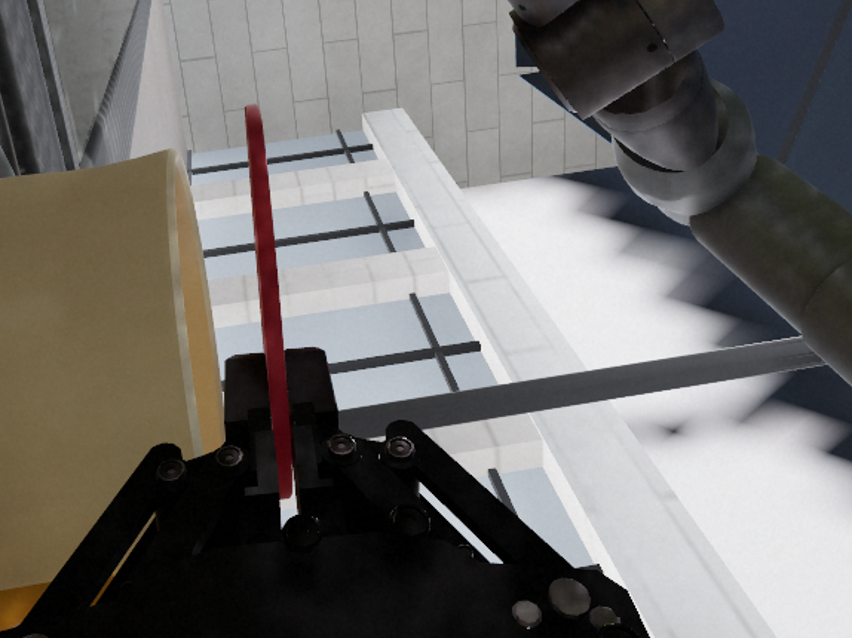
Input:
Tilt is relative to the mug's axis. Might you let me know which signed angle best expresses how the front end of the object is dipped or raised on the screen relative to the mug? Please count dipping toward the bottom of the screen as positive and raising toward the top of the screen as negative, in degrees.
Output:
-3°
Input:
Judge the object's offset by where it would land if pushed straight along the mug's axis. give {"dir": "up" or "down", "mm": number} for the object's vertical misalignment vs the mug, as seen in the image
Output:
{"dir": "up", "mm": 9.6}
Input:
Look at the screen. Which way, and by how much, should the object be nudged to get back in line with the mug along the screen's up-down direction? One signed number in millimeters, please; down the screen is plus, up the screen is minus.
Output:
+9.6 mm
